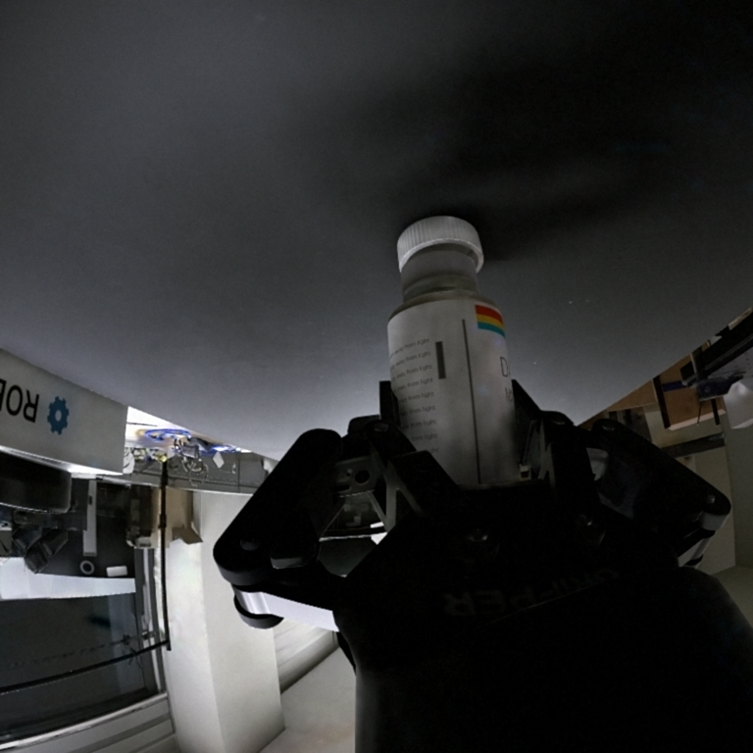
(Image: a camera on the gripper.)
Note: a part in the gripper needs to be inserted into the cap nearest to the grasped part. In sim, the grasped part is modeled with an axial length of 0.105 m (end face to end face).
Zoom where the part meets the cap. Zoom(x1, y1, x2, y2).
zoom(280, 120, 660, 500)
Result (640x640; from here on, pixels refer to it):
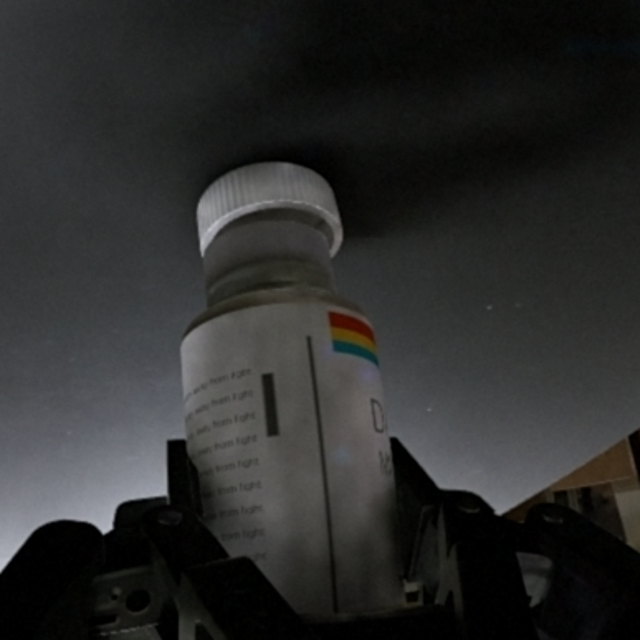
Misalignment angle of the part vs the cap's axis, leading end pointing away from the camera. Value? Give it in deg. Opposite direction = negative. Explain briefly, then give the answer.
Leading end at (266, 254)
50 mm back along its center line: (286, 430)
If it were straight, that would be at (290, 425)
The difference has a component of 4.9 px farther from the camera
At about 1.28 px/mm, that's 4.9 / 1.28 = 3.8 mm
Its back end leans asin(3.8 / 50) = 4° that way, so its leading end points closer to the camera
Answer: -4
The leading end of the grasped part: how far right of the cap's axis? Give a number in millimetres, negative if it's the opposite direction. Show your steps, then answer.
Leading end at (266, 254), cap at (272, 245)
Gap along the axis ≈ 2.7 mm
Pushed straight in, it lands at (264, 246)
Its miss has a component of 7.3 px left
Scale that way ≈ 3.6 px/mm
Offset = 7.3 / 3.6 = 2.0 mm
Answer: -2.0
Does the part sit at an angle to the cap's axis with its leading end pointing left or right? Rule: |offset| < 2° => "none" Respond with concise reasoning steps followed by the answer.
Leading end at (266, 254)
50 mm back along its center line: (286, 430)
If it were straight, that would be at (290, 425)
The difference has a component of 4.4 px left
At about 4.04 px/mm, that's 4.4 / 4.04 = 1.1 mm
Its back end leans asin(1.1 / 50) = 1° that way, so its leading end points right
Answer: none
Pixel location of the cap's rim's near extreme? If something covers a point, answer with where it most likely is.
(266, 207)
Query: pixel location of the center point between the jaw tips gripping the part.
(280, 466)
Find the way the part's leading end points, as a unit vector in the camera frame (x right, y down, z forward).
[-0.05, -0.97, 0.25]
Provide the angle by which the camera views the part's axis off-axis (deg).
61
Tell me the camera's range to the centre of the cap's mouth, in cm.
18.5 cm
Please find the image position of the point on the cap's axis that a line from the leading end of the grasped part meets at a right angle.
(273, 253)
